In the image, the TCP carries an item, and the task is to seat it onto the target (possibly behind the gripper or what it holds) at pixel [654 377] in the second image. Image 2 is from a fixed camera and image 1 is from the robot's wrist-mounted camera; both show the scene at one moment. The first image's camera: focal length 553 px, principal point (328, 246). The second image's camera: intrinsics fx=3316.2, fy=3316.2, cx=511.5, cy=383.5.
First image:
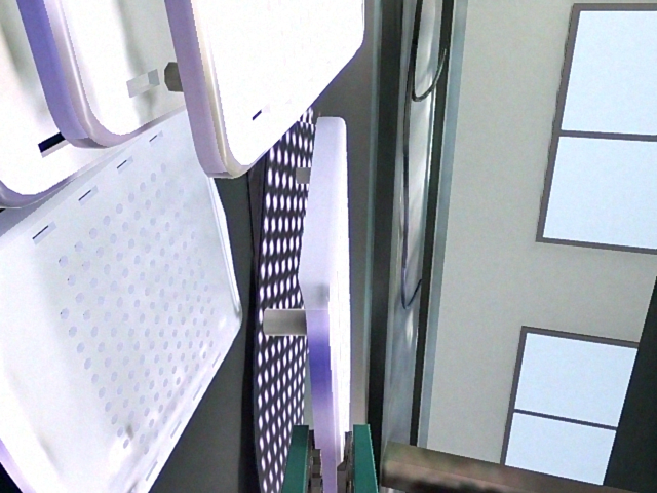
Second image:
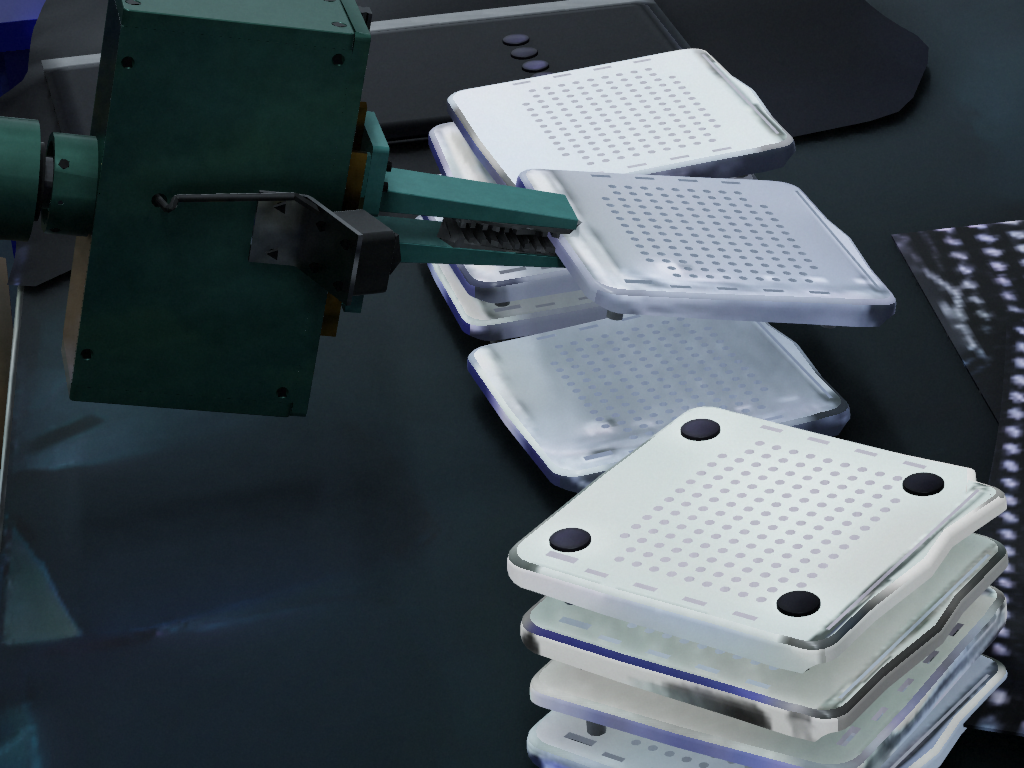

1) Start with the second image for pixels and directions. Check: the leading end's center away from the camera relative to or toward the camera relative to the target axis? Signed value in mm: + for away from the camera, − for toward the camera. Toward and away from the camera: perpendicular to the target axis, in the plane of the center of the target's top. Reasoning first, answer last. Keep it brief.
The second image: leading end at (689, 276), target at (654, 377)
The first image: leading end at (293, 333), target at (152, 316)
Let g be the gap along the axis, d the offset away from the second image's camera, and s the offset to the right in the second image
s ≈ 15.7 mm
In the second image it looks 37.1 mm out along the axis: 0.89 g + 0.46 d = 37.1
In the first image it looks -2.3 mm across the axis (down is positive): -0.88 d - 0.48 s = -2.3
Solving: g = 44.8 mm, d = -5.9 mm
=> -5.9
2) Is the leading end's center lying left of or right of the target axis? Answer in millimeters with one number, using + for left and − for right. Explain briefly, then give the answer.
Leading end at (689, 276), target at (654, 377)
Gap along the axis ≈ 45.0 mm
Pushed straight on, it lands at (695, 381)
Its miss has a component of 41.0 px right
Scale that way ≈ 2.61 px/mm
Offset = 41.0 / 2.61 = 15.7 mm
=> -15.7
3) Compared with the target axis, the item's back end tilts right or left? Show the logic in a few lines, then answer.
Leading end at (689, 276)
10 mm back along its center line: (693, 251)
If it were straight, that would be at (687, 252)
The difference has a component of 6.2 px right
At about 2.67 px/mm, that's 6.2 / 2.67 = 2.3 mm
Its back end leans asin(2.3 / 10) = 13° that way, so its leading end points left
=> Right
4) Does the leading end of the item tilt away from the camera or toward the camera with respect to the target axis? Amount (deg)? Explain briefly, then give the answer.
Leading end at (689, 276)
10 mm back along its center line: (693, 251)
If it were straight, that would be at (687, 252)
The difference has a component of 0.6 px away from the camera
At about 1.14 px/mm, that's 0.6 / 1.14 = 0.5 mm
Its back end leans asin(0.5 / 10) = 3° that way, so its leading end points toward the camera
=> Toward, 3°
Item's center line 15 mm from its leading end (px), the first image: (336, 333)
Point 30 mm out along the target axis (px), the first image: (233, 330)
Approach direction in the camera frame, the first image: [-0.96, -0.11, 0.26]
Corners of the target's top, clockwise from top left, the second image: (458, 349), (740, 285), (860, 406), (558, 479)
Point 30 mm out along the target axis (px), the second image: (649, 307)
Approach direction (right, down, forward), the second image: [0.08, 0.88, 0.46]
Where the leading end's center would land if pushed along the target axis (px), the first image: (178, 314)
